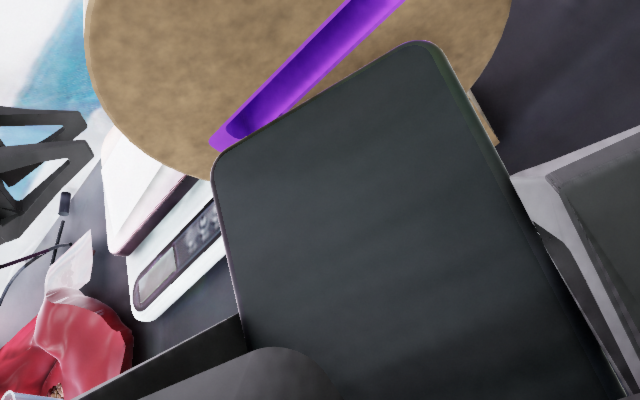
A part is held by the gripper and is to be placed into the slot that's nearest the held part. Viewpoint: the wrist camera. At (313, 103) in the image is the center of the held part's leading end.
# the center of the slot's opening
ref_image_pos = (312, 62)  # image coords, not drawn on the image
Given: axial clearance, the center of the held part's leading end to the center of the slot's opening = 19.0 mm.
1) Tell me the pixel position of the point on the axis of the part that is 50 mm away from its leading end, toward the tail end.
(369, 258)

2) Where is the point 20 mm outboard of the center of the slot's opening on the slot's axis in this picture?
(328, 108)

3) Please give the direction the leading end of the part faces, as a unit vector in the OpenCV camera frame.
[-0.28, -0.84, 0.46]

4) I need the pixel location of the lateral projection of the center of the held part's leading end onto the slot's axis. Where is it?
(327, 106)

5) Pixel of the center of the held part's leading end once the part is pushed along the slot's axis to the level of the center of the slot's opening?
(298, 59)

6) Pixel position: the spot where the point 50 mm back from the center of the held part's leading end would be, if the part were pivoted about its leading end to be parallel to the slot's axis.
(363, 253)

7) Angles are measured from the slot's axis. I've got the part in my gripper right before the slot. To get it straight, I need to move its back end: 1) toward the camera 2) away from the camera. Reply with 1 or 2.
1

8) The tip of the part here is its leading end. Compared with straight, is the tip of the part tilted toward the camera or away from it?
The tip is tilted 5° toward the camera.

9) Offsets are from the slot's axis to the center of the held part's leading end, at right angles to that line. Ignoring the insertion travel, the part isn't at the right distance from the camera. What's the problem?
It's too close to the camera.

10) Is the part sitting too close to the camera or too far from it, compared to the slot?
Too close

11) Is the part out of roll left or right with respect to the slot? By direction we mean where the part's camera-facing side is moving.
right

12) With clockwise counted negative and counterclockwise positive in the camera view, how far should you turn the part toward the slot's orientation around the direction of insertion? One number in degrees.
+15°
